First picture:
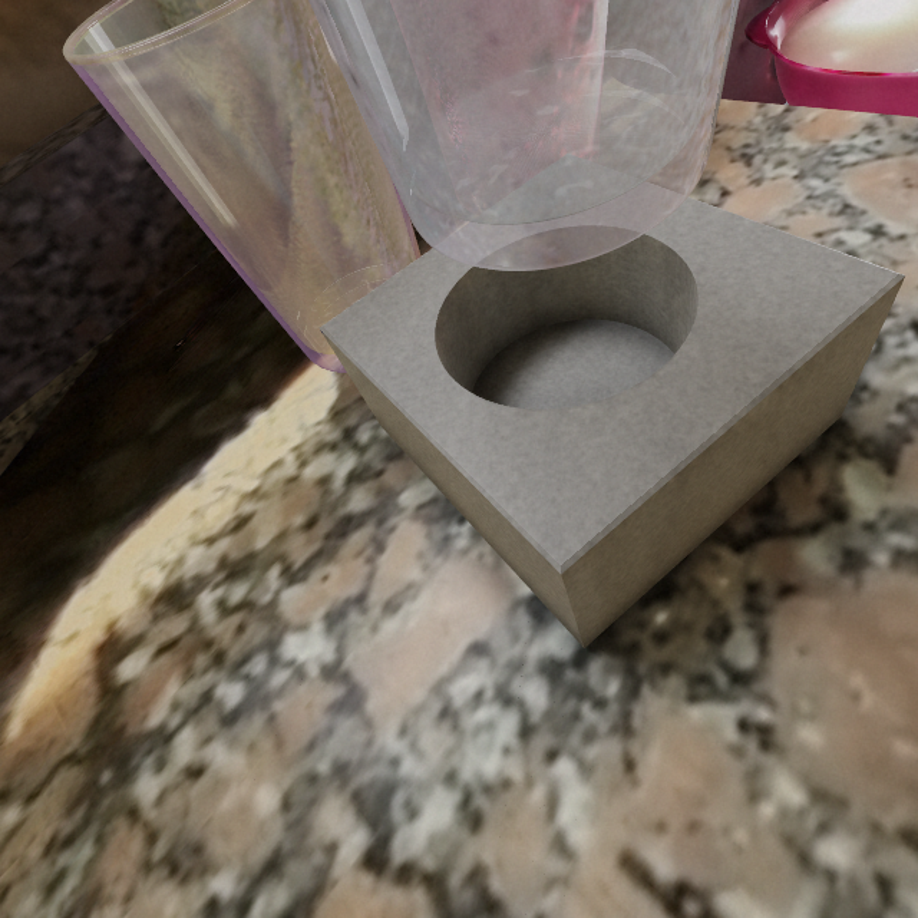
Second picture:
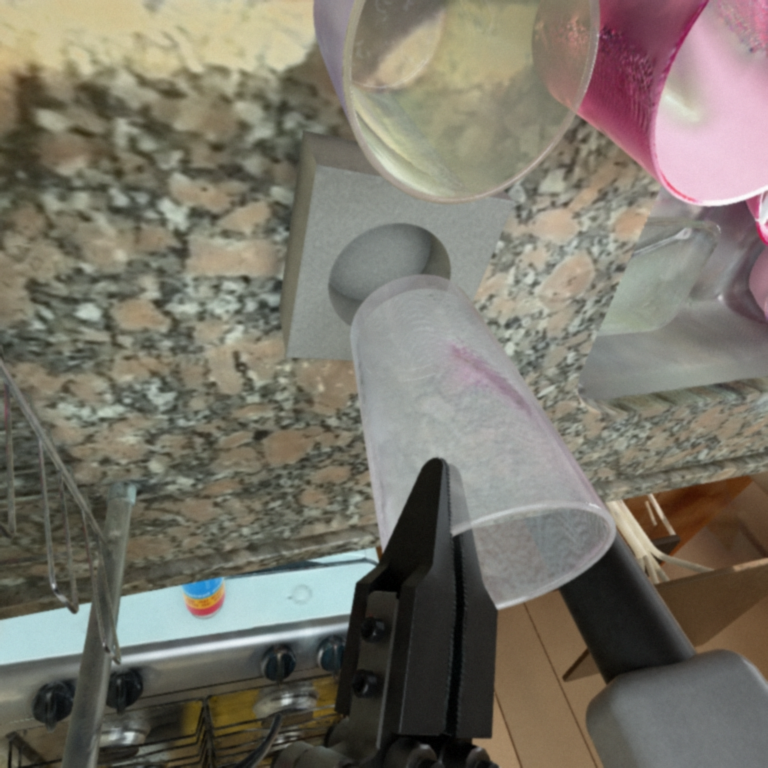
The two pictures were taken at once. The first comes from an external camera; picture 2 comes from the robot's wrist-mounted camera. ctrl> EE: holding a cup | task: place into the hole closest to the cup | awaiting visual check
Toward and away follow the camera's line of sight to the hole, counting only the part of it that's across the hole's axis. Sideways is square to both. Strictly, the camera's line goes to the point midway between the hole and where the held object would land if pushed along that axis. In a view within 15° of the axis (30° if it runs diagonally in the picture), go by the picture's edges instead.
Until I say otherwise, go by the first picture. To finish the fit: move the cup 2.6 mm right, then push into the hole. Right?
Not yet. That move goes the wrong way. Swing the cup's back end 3° farther from the camera, pivoting on its leading end. Move the cup 2.6 mm left. Then guide it straight in.
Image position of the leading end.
(550, 174)
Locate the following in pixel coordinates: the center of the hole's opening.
(558, 307)
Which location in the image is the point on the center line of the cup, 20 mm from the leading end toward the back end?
(535, 58)
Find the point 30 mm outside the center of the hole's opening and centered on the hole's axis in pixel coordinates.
(538, 189)
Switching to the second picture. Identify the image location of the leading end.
(411, 325)
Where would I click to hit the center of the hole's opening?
(390, 283)
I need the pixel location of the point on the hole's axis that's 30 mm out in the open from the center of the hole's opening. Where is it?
(407, 318)
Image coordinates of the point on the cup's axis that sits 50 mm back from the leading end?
(442, 408)
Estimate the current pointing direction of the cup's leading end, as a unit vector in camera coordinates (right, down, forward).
[-0.20, -0.70, 0.69]
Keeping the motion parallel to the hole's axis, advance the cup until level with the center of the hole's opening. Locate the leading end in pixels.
(393, 287)
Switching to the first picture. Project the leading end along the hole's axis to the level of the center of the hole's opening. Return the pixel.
(569, 306)
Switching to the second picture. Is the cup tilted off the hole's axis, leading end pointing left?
No
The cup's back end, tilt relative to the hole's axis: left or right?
Left
